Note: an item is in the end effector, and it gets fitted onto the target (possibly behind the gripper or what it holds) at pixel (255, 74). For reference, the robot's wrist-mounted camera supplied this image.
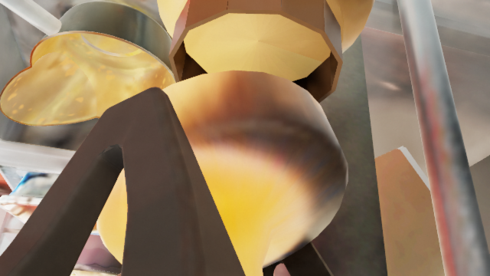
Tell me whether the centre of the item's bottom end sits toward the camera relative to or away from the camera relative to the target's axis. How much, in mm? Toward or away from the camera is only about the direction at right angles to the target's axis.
Toward, 5.2 mm
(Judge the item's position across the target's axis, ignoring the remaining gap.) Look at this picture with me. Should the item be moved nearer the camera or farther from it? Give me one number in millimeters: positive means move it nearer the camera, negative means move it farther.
-5.2 mm
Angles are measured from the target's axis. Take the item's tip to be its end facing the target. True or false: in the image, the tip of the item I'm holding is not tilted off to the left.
False
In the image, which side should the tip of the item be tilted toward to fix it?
Right
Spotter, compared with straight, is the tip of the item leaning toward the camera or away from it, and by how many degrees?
Away from the camera, 15°
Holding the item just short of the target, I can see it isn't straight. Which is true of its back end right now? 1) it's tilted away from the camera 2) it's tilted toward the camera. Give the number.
2
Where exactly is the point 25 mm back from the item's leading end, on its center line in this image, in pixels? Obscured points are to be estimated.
(241, 247)
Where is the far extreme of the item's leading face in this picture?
(224, 227)
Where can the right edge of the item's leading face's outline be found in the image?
(327, 151)
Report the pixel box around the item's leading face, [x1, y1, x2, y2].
[101, 71, 328, 231]
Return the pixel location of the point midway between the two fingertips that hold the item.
(217, 168)
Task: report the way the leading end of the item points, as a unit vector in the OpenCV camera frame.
[-0.23, -0.70, 0.68]
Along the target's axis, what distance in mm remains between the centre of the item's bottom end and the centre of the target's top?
36.1 mm
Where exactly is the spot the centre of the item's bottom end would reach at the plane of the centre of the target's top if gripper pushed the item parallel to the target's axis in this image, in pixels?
(231, 61)
